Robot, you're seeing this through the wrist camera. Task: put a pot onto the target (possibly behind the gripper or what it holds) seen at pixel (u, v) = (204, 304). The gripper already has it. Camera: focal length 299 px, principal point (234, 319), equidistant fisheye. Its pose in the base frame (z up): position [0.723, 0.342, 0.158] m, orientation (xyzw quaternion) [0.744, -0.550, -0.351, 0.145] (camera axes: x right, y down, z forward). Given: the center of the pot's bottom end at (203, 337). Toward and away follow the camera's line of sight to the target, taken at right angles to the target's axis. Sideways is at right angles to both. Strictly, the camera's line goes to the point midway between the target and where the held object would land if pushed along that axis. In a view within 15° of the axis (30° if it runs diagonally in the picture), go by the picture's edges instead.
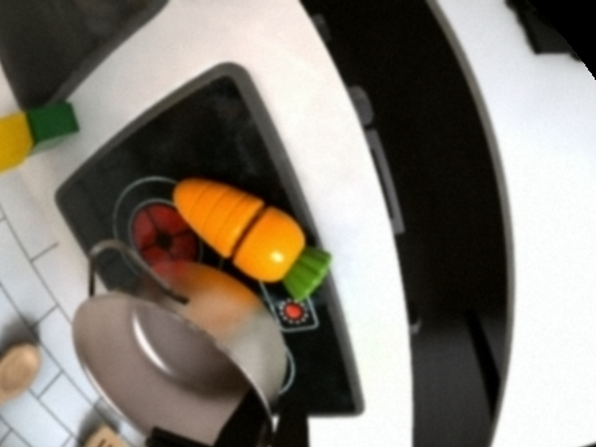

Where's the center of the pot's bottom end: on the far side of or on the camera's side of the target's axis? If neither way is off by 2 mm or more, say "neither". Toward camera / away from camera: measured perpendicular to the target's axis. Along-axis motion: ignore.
Camera's side

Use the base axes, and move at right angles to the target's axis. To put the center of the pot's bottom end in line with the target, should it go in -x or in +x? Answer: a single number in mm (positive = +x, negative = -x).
-10.7

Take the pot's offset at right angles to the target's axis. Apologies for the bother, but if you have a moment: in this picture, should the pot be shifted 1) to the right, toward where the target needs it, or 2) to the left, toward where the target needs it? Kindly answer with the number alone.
2

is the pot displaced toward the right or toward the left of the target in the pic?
toward the right

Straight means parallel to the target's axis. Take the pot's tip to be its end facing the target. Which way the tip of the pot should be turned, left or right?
It should be turned to the left.

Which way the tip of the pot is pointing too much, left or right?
It points too much to the right.

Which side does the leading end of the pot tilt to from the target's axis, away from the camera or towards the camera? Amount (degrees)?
Away, 2 degrees

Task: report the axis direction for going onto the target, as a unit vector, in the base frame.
[0.00, 0.00, -1.00]

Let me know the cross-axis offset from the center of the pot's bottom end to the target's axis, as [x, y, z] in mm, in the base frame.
[-10.7, 18.0, 0.0]

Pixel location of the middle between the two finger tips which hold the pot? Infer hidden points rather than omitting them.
(277, 400)

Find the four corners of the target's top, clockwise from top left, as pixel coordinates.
(57, 198), (229, 71), (356, 412), (197, 410)

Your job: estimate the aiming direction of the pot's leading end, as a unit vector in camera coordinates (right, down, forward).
[0.38, -0.55, 0.74]

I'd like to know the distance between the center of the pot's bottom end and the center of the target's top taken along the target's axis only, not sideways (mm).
40.2 mm

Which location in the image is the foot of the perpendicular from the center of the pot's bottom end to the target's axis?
(178, 338)

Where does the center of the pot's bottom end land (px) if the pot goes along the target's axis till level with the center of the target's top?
(228, 301)
